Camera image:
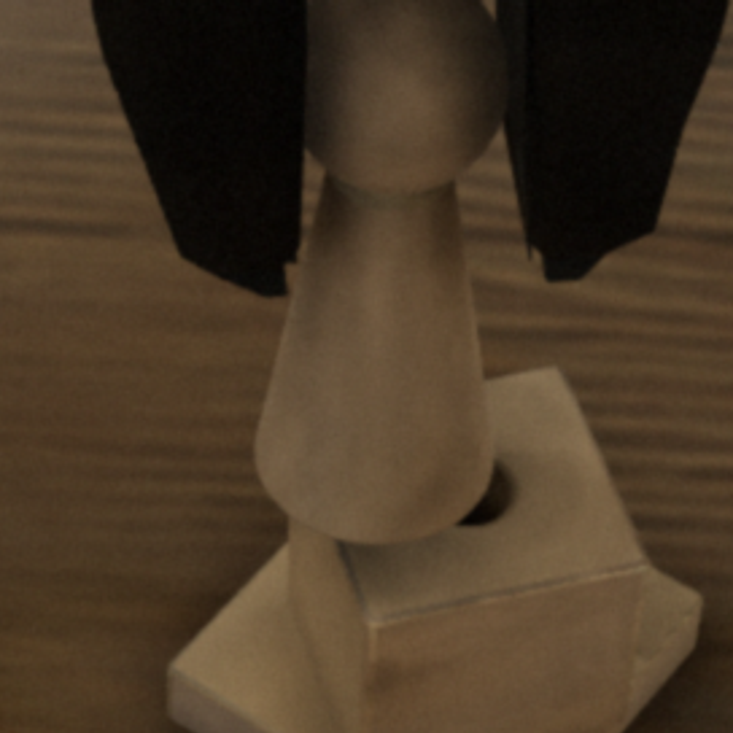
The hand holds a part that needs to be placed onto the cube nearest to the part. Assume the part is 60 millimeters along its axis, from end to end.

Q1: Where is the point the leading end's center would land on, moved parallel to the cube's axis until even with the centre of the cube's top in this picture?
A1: (371, 511)
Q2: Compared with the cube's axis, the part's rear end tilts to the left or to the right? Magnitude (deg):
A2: 0.5° right
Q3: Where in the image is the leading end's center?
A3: (374, 457)
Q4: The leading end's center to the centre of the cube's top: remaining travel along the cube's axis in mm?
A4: 8.4 mm
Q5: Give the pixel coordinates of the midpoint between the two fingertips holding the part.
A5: (401, 198)
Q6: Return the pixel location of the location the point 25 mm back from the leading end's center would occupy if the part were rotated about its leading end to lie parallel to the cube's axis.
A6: (381, 283)
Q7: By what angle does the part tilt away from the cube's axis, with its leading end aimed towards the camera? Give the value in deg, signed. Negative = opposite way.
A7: +1.2
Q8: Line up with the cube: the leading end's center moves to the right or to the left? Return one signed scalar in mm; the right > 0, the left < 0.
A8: +9.9
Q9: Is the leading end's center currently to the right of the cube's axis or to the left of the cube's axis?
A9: Left
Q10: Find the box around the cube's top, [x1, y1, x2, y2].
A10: [286, 360, 654, 626]
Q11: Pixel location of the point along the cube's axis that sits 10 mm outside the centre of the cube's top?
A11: (473, 425)
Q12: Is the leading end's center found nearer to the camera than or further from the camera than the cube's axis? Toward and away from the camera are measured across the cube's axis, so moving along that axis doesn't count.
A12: Nearer
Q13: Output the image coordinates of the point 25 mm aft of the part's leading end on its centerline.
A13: (384, 280)
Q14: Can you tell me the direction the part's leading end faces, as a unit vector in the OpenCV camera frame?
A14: [-0.08, 0.58, 0.81]
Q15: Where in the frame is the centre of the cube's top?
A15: (468, 489)
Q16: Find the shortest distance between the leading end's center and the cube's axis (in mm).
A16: 10.6
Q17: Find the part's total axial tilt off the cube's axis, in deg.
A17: 1.3
